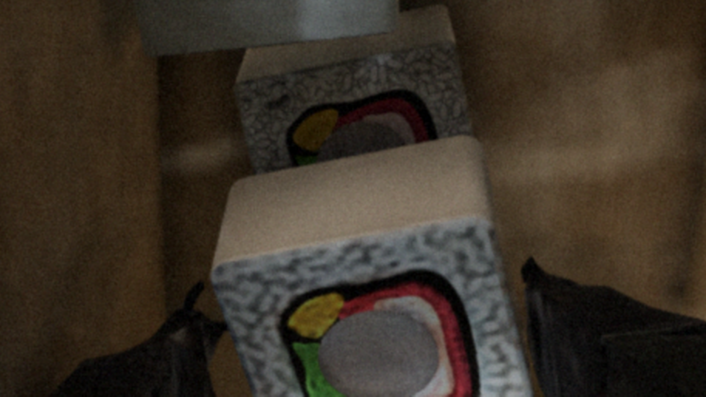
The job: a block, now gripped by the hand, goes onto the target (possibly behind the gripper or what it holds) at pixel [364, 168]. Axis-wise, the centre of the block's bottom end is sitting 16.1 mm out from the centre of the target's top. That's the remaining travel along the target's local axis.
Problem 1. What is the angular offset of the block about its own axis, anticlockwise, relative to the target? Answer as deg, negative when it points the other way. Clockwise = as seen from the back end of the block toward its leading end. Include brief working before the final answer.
Across its leading end, its midline runs from (260,275) to (502,230)
Matched to the target, that would run from (260,274) to (502,231)
So it's rolled about 1° anticlockwise
So: 1
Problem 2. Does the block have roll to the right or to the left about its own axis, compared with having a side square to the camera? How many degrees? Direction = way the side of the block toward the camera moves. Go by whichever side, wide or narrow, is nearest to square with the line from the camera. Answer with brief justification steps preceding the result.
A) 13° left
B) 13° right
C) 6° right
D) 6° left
Across its leading end, its midline runs from (260,275) to (502,230)
Square to the camera, that would run from (256,253) to (504,253)
So it's rolled about 13° to the left
So: A
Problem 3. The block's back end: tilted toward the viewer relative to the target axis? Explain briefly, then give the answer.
Leading end at (380,253)
20 mm back along its center line: (380,346)
If it were straight, that would be at (381,330)
The difference has a component of 17.7 px away from the viewer
At about 6.38 px/mm, that's 17.7 / 6.38 = 2.8 mm
Its back end leans asin(2.8 / 20) = 8° that way, so its leading end points toward the viewer
So: No
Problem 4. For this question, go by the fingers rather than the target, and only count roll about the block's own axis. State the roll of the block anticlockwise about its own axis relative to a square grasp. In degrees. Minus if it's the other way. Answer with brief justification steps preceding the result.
Across its leading end, its midline runs from (260,275) to (502,230)
Square in the fingers, that would run from (256,258) to (504,248)
So it's rolled about 10° anticlockwise
So: 10
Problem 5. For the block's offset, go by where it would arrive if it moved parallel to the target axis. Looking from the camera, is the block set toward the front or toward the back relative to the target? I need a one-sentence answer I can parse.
It is set toward the back.
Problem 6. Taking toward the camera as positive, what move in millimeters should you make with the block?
6.5 mm
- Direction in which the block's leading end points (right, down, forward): [0.00, -0.47, 0.88]
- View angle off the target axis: 26°
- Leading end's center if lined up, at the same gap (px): (364,215)
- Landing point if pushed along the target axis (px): (379,203)
